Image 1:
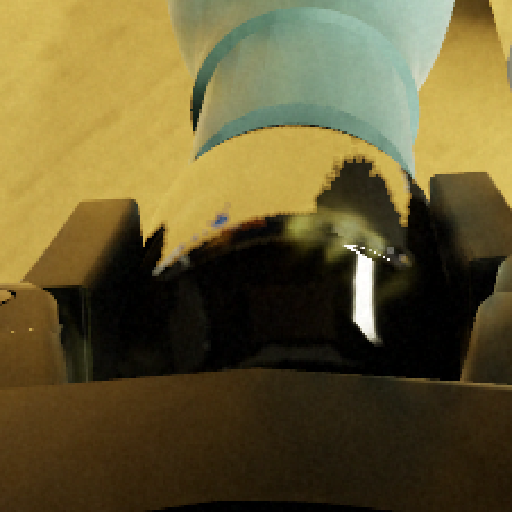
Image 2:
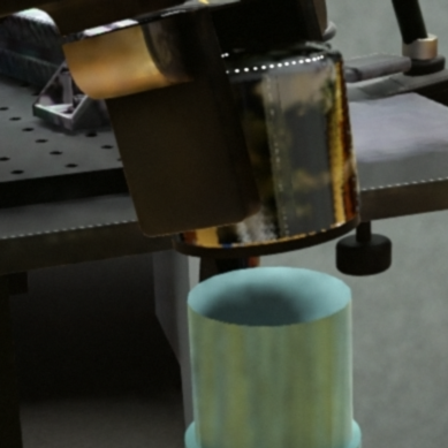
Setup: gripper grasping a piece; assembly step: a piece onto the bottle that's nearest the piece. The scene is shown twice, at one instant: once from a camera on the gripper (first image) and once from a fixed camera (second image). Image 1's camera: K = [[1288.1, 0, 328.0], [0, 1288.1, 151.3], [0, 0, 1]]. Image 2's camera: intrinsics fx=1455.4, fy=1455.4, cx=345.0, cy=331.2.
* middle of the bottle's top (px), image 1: [299, 212]
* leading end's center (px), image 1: [296, 259]
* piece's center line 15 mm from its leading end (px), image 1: [292, 311]
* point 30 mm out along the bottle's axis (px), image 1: [293, 342]
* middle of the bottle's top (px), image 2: [269, 294]
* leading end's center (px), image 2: [266, 232]
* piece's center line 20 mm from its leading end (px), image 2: [250, 130]
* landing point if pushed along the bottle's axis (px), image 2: [268, 294]
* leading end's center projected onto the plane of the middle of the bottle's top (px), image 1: [298, 210]
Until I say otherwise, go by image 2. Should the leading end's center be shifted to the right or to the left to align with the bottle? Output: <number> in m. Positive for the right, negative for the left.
0.000
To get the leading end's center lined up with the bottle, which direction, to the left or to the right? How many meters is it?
0.000 m
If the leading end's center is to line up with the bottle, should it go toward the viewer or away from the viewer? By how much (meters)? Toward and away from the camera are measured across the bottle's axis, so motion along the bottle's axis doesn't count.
0.000 m
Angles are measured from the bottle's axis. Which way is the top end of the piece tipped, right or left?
It's tipped left.
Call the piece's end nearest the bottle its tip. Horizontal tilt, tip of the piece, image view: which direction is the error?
Right
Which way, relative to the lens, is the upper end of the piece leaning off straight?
Away from the lens
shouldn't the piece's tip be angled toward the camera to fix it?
no
